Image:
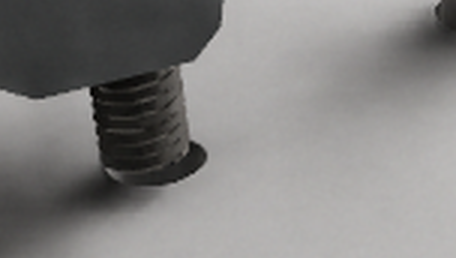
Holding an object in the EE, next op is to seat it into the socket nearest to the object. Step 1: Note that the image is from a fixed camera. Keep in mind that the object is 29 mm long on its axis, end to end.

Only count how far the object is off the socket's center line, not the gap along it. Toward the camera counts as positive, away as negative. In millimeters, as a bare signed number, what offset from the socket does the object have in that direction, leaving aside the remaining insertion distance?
2.1
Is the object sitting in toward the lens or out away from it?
in
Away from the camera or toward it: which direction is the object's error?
Toward the camera.
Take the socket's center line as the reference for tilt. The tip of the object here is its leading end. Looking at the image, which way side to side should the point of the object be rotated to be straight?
Left
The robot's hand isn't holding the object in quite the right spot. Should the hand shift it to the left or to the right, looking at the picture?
It should shift it to the right.
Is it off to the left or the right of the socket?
left
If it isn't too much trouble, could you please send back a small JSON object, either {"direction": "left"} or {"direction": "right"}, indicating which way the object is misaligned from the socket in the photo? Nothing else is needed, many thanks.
{"direction": "left"}
